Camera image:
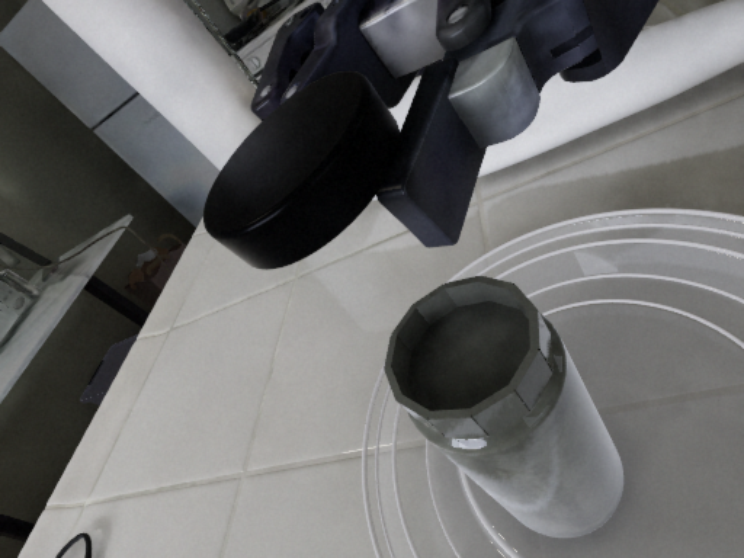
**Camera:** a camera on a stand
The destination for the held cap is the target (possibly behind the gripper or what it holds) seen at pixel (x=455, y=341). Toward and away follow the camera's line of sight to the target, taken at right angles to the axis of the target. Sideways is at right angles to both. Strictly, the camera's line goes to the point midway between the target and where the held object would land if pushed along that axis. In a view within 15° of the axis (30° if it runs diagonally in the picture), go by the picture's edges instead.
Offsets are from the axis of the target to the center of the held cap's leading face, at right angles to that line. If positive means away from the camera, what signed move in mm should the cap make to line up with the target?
-23.6 mm
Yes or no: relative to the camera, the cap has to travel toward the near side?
Yes
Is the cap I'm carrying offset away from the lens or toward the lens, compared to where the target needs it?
It's offset away from the lens.
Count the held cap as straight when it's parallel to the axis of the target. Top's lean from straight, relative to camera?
2.7° toward the camera.
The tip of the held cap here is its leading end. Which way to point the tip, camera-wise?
Toward the camera.
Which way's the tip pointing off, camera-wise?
Away from the camera.
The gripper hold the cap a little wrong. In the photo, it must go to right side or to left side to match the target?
Right side
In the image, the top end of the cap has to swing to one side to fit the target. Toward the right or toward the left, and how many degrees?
Toward the right, 4.4°
